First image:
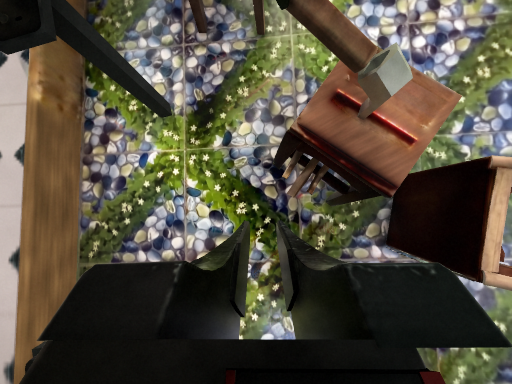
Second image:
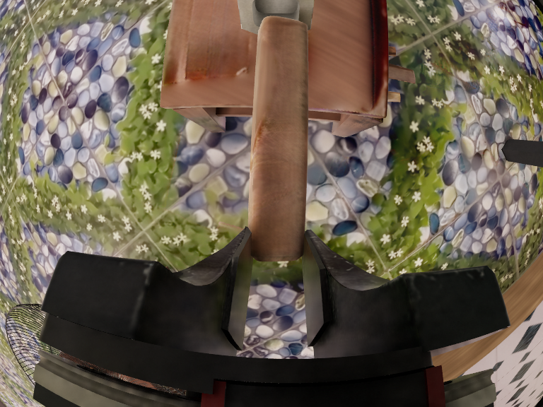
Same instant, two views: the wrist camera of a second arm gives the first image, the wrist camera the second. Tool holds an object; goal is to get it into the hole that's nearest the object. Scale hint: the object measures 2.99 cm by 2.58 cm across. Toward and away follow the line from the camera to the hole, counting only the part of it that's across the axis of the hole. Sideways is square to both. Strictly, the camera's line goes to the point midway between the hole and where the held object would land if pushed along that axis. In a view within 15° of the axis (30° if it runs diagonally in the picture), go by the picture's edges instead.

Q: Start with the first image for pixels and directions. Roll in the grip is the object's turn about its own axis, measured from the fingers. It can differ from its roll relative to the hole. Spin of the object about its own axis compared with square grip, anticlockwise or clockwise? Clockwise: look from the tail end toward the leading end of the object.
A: clockwise

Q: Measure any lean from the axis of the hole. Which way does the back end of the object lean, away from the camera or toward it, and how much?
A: Away from the camera, 9 degrees.

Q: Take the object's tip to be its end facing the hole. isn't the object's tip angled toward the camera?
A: yes

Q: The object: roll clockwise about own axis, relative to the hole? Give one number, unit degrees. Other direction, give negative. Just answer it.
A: 16

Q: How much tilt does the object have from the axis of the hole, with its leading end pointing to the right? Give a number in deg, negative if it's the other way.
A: 10

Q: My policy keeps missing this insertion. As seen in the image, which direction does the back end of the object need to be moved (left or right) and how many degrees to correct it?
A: Right, 10 degrees
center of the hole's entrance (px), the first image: (375, 62)
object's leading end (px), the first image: (367, 62)
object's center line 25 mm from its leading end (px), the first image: (354, 50)
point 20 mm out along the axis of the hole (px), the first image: (368, 50)
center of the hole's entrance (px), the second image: (275, 13)
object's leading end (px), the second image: (282, 26)
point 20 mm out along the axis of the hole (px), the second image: (275, 30)
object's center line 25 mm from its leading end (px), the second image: (281, 56)
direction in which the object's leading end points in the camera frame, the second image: [0.03, -1.00, -0.01]
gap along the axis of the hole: 8 mm
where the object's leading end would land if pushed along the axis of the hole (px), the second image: (282, 20)
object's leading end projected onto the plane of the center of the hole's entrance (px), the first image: (370, 67)
